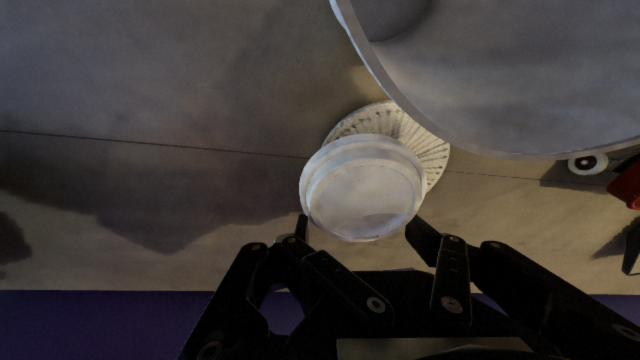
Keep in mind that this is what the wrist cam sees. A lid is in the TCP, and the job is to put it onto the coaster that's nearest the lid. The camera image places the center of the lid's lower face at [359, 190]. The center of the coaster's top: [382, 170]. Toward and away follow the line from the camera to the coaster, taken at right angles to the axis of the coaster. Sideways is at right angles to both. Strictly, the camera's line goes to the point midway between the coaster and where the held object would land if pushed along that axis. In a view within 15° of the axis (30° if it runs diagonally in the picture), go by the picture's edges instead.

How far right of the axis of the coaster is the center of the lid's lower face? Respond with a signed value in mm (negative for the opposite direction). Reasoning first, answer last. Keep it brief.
Leading end at [359, 190], coaster at [382, 170]
Gap along the axis ≈ 15.7 mm
Pushed straight on, it lands at [355, 178]
Its miss has a component of 28.0 px left
Scale that way ≈ 1.28 px/mm
Offset = 28.0 / 1.28 = 21.9 mm
Final answer: -21.9
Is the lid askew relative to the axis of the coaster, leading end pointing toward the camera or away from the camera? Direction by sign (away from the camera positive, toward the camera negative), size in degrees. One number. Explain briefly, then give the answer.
If it were straight, the lid would be seen about 42° from end-on
It's seen about 40° from end-on
Its tail end leans 42 - 40 = 2° toward the camera, so its leading end points away from the camera
Final answer: 2
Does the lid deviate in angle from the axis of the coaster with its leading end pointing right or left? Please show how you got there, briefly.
Leading end at [359, 190]
10 mm back along its center line: [361, 199]
If it were straight, that would be at [362, 199]
The difference has a component of 0.6 px left
At about 1.43 px/mm, that's 0.6 / 1.43 = 0.4 mm
Its tail end leans asin(0.4 / 10) = 2° that way, so its leading end points right
Final answer: Right
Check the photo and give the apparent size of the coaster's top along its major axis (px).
140 px
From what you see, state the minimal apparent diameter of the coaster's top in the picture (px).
106 px
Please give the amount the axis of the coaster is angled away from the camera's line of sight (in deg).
39 degrees
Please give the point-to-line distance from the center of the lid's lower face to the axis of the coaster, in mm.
22.2 mm
